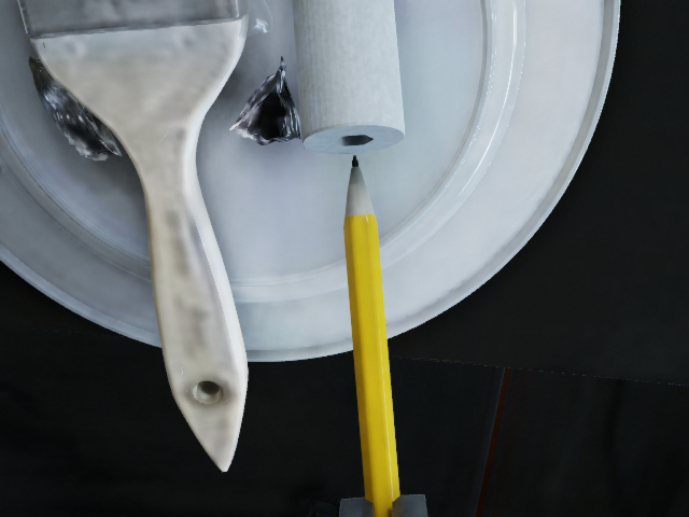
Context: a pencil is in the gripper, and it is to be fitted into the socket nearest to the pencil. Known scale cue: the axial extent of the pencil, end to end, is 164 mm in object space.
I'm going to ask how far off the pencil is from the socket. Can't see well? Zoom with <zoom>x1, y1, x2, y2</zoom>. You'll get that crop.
<zoom>260, 130, 420, 290</zoom>
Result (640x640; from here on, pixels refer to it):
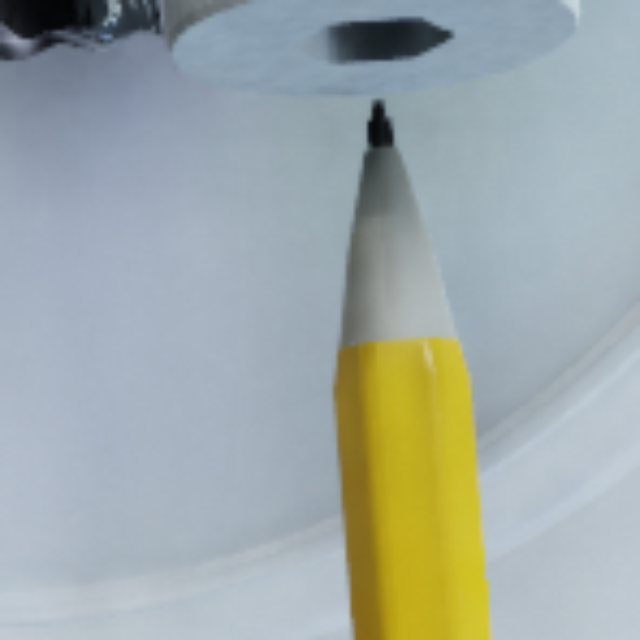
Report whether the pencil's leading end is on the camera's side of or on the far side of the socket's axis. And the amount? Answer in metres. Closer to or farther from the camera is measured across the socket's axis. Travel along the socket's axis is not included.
Far side, 0.010 m
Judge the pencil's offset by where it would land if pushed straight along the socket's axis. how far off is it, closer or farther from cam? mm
farther, 10 mm
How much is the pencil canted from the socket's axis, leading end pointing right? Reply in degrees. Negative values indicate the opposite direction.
-0.1
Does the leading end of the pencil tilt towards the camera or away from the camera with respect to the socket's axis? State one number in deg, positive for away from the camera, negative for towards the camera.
-5.1
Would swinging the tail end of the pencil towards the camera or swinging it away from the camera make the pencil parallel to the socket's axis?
Towards
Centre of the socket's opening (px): (373, 41)
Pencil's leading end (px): (377, 101)
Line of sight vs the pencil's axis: 80.2°
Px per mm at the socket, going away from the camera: 5.4
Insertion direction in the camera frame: [-0.07, -0.99, 0.13]
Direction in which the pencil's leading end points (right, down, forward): [-0.08, -1.00, 0.04]
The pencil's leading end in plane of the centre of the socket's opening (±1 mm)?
Yes
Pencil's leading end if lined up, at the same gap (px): (375, 54)
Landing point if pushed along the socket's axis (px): (376, 89)
